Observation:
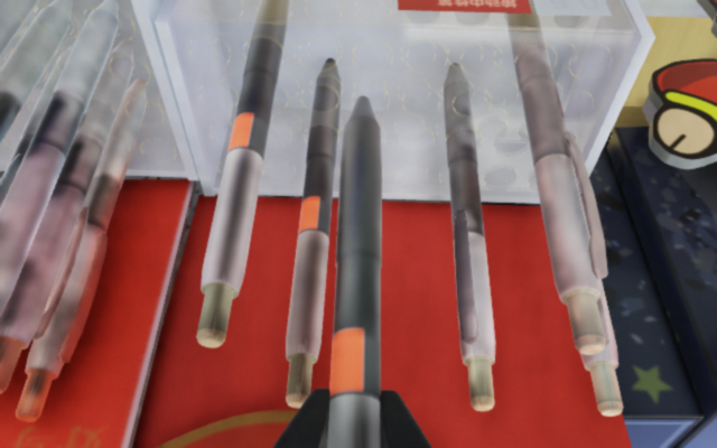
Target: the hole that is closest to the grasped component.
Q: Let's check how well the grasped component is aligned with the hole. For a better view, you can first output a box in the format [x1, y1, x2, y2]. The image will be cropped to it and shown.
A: [220, 0, 460, 240]
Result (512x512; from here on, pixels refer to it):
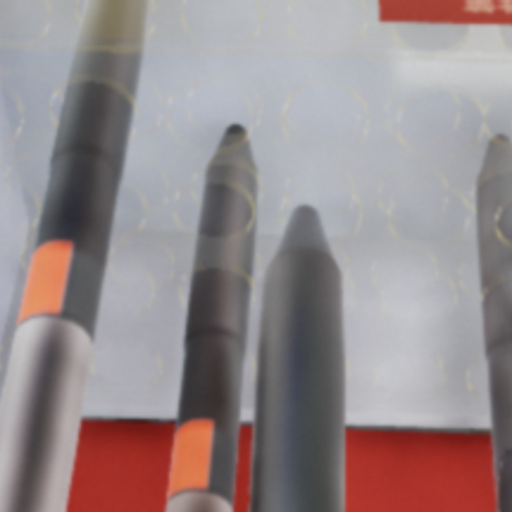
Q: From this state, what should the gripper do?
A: Move the grasped component 2.6 mm to the right and 2.3 mm further from the camera. Then push it straight in.
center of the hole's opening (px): [325, 124]
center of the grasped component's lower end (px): [304, 211]
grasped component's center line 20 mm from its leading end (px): [302, 315]
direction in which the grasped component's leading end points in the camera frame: [0.02, -0.78, 0.62]
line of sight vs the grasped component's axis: 39.4°
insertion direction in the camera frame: [0.02, -0.77, 0.64]
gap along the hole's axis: 23.5 mm
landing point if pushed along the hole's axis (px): [307, 110]
